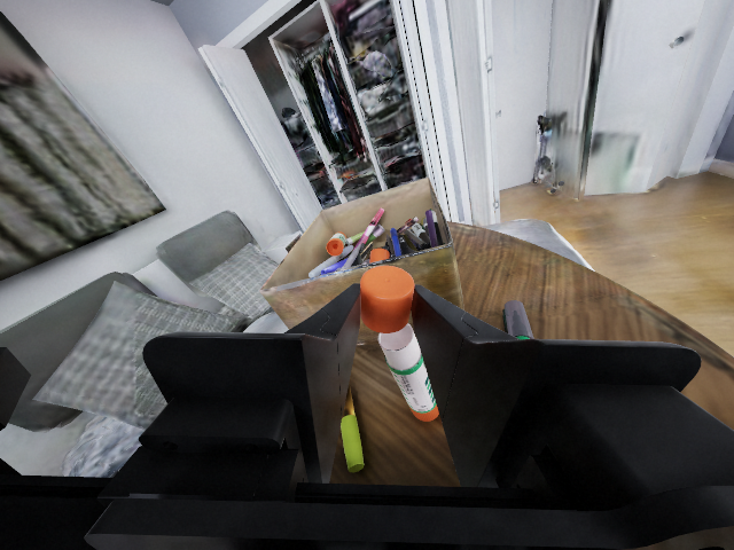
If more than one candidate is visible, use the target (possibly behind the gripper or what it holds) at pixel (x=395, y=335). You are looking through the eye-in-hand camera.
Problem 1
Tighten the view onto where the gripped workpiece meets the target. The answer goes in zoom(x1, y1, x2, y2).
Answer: zoom(300, 270, 460, 430)
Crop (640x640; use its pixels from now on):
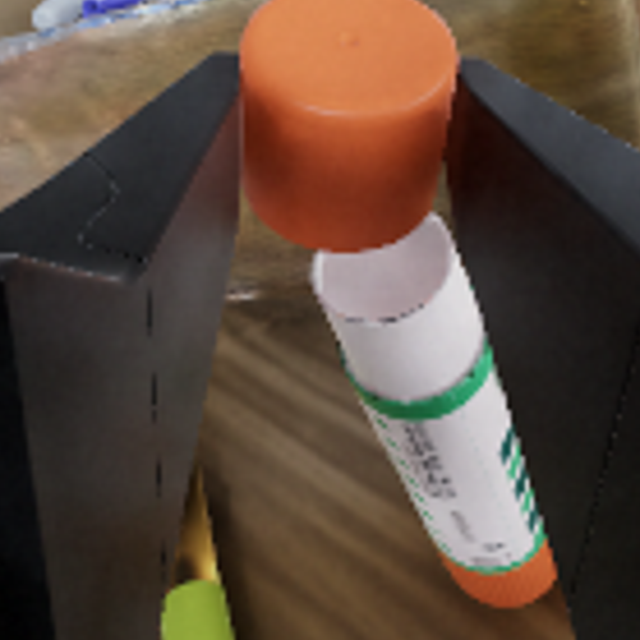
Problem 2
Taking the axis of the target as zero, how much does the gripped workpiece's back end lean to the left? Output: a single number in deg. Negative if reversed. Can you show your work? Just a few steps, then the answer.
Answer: Lower end at x=338, y=174
20 mm back along its center line: x=347, y=59
If it were straight, that would be at x=289, y=62
The difference has a component of 53.8 px to the right
At about 8.37 px/mm, that's 53.8 / 8.37 = 6.4 mm
Its back end leans asin(6.4 / 20) = 19° that way, so its lower end points to the left
Final answer: -19
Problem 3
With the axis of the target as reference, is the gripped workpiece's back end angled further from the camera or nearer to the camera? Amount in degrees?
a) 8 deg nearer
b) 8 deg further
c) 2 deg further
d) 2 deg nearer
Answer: a
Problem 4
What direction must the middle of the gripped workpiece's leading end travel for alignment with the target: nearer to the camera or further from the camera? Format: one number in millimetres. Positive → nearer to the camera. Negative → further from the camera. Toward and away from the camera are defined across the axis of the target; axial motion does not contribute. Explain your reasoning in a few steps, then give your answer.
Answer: Lower end at x=338, y=174, target at x=380, y=260
Gap along the axis ≈ 26.7 mm
Pushed straight on, it lands at x=391, y=295
Its miss has a component of 36.4 px nearer to the camera
Scale that way ≈ 5.33 px/mm
Offset = 36.4 / 5.33 = 6.8 mm
Final answer: -6.8
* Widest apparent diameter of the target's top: 147 px
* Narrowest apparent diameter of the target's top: 117 px
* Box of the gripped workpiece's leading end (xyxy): [241, 106, 436, 254]
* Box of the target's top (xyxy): [310, 202, 454, 324]
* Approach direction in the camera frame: [0.34, 0.77, 0.54]
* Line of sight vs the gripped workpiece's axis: 42 deg
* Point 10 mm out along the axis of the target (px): x=362, y=218
